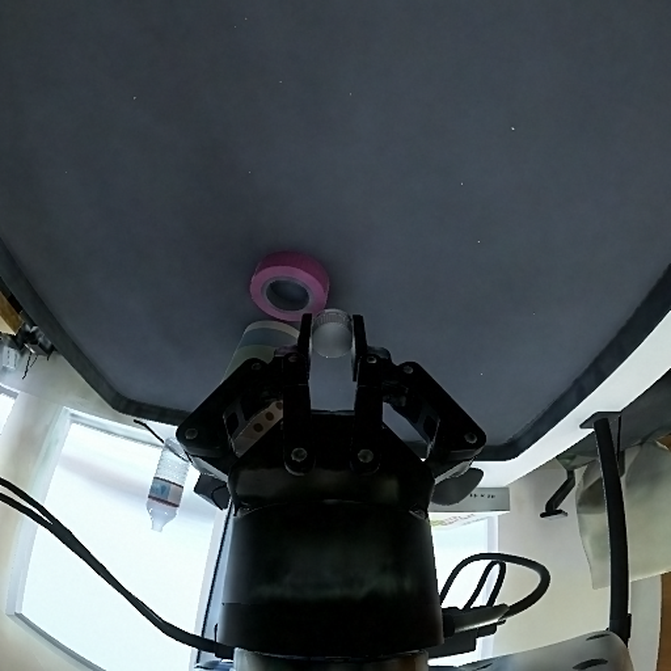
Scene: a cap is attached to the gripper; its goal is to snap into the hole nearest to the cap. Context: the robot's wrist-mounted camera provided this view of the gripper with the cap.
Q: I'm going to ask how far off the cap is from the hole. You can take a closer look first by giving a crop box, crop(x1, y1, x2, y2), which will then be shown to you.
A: crop(250, 150, 490, 390)
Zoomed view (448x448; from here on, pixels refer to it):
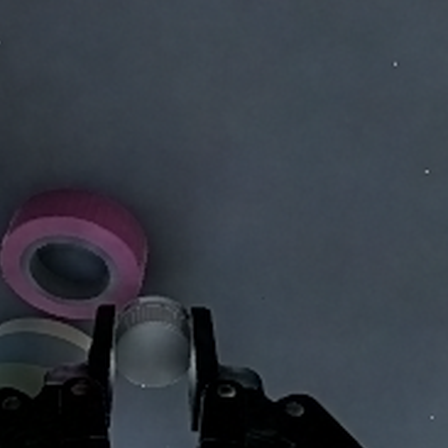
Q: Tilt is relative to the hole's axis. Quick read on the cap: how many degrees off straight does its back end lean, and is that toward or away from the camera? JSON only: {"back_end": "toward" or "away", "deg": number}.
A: {"back_end": "toward", "deg": 20}
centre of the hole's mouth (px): [69, 272]
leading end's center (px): [153, 330]
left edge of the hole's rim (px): [29, 264]
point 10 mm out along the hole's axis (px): [63, 293]
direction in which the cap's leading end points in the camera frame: [-0.01, -0.54, 0.84]
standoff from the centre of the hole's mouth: 16 mm
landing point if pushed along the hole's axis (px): [158, 295]
